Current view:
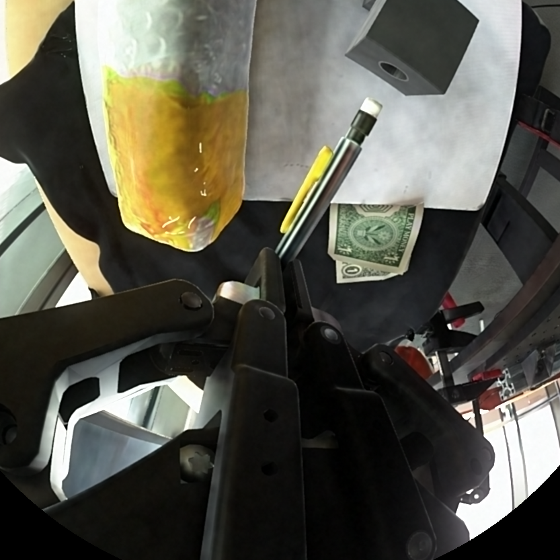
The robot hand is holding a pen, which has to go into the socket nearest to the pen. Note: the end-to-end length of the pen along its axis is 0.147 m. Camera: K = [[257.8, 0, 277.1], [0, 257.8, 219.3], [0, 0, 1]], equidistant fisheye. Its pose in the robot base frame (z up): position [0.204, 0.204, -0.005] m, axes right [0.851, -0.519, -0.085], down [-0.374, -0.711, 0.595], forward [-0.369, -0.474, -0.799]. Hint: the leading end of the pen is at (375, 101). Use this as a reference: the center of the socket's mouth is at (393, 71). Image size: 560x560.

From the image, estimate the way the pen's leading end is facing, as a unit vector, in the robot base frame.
[0.82, 0.52, -0.22]

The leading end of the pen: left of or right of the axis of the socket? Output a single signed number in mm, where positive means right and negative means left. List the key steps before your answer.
Leading end at (375, 101), socket at (393, 71)
Gap along the axis ≈ 12.6 mm
Pushed straight in, it lands at (391, 72)
Its miss has a component of 1.2 px left
Scale that way ≈ 3.0 px/mm
Offset = 1.2 / 3.0 = 0.4 mm
Answer: -0.4

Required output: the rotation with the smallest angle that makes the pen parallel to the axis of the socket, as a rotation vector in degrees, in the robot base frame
[0, 0, 0]

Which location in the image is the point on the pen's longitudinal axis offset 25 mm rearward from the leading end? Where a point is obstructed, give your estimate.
(340, 163)

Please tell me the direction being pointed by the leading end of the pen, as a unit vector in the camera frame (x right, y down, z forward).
[0.45, -0.81, -0.38]

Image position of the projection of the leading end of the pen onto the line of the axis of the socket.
(376, 101)
